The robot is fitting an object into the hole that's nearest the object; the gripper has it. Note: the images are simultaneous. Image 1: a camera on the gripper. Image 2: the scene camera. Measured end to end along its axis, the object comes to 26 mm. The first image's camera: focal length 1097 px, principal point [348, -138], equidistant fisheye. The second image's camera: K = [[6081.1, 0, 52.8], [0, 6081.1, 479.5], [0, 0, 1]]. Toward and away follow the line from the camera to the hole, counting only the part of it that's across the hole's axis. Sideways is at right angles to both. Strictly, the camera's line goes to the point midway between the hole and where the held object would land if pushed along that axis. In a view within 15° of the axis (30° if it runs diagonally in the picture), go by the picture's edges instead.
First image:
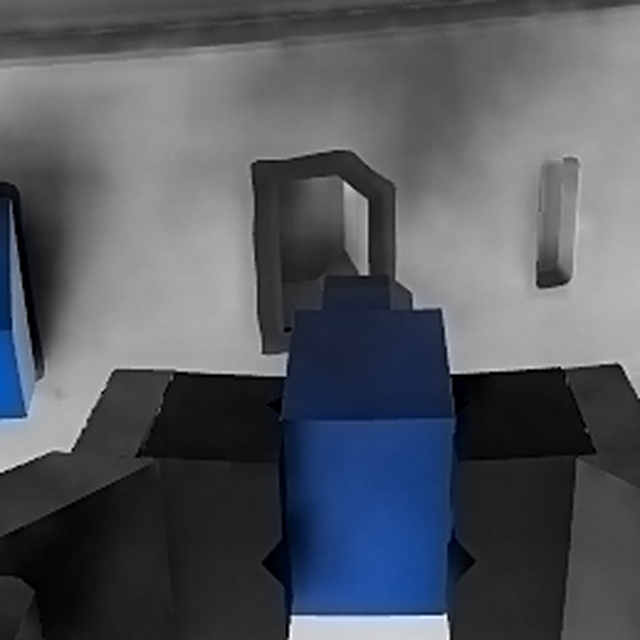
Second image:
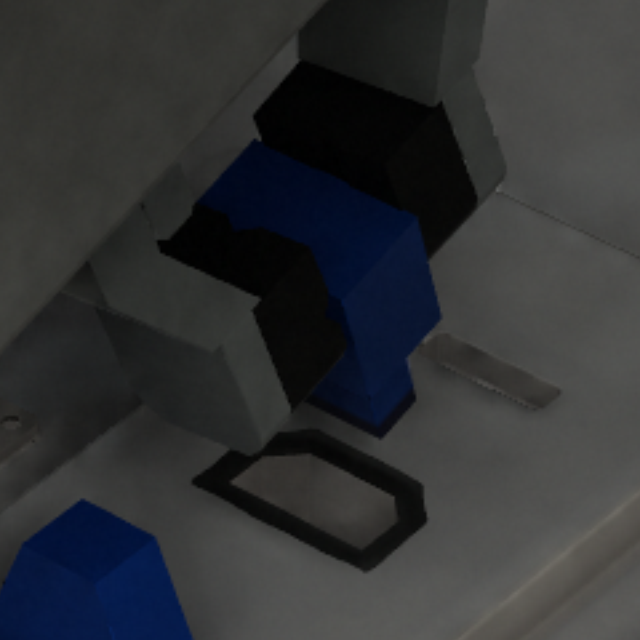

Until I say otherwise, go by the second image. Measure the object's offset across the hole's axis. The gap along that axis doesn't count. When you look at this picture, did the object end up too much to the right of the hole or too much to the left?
right

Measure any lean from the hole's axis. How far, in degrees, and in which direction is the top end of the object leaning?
10° to the left

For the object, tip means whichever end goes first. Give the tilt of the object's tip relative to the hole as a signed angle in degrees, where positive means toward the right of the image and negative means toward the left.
+10°

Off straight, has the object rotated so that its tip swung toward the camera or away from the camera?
Away from the camera

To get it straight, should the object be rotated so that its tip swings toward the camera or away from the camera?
Toward the camera

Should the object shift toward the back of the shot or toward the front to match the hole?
Toward the back
